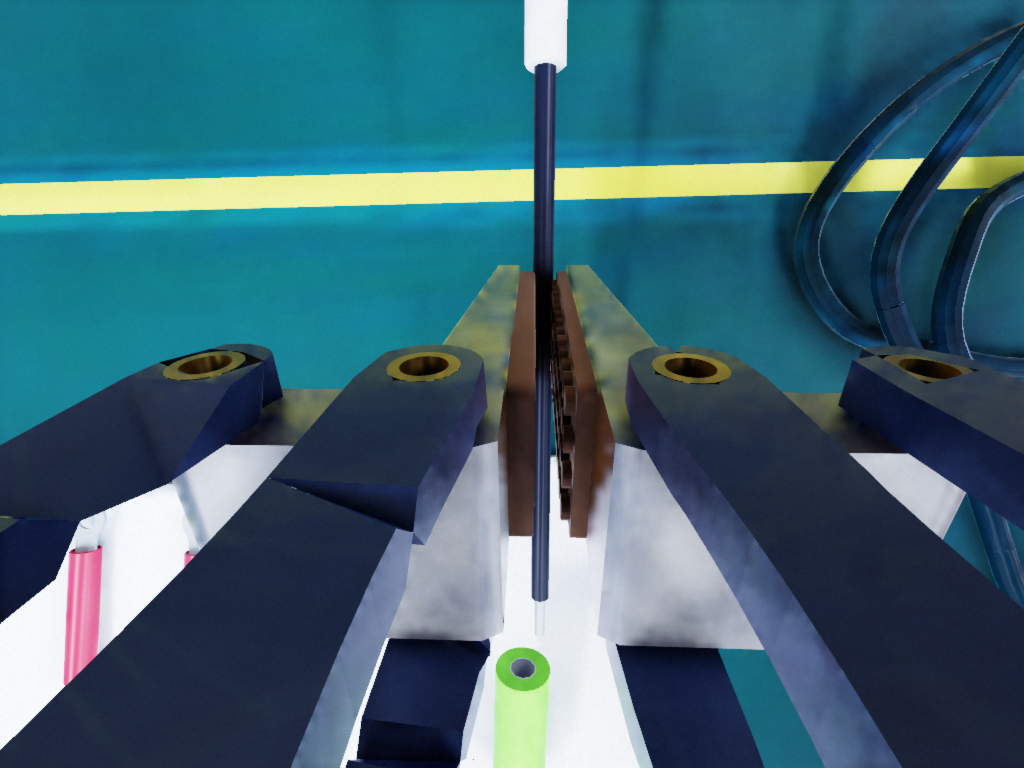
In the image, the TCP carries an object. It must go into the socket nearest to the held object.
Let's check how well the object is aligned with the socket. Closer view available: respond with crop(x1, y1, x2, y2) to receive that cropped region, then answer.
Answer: crop(420, 520, 640, 740)
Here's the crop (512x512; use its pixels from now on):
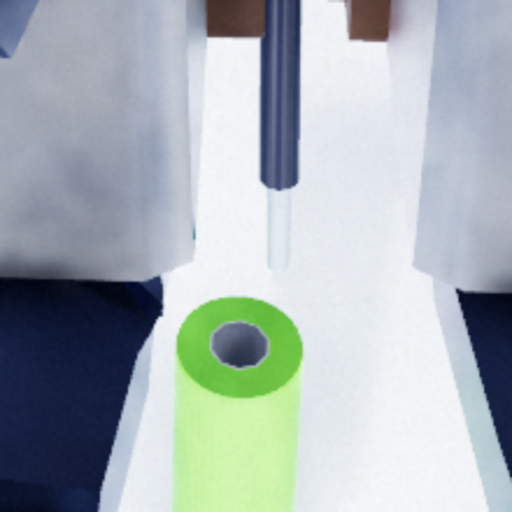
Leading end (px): (278, 264)
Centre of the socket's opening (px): (239, 344)
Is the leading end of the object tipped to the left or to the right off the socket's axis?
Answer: Right
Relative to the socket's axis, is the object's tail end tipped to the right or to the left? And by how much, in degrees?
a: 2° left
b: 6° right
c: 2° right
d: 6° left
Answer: a
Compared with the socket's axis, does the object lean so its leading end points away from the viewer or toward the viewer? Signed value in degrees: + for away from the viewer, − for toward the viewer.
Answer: -1
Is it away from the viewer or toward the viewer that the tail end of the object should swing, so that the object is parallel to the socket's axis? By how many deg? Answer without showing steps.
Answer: 1° toward
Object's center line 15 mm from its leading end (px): (279, 132)
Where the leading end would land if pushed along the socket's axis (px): (273, 362)
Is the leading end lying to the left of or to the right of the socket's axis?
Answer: Right
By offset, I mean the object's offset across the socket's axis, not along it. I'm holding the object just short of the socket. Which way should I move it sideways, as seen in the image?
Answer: Left.
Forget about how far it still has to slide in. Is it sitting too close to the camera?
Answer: Yes
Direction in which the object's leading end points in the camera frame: [0.00, 0.98, 0.22]
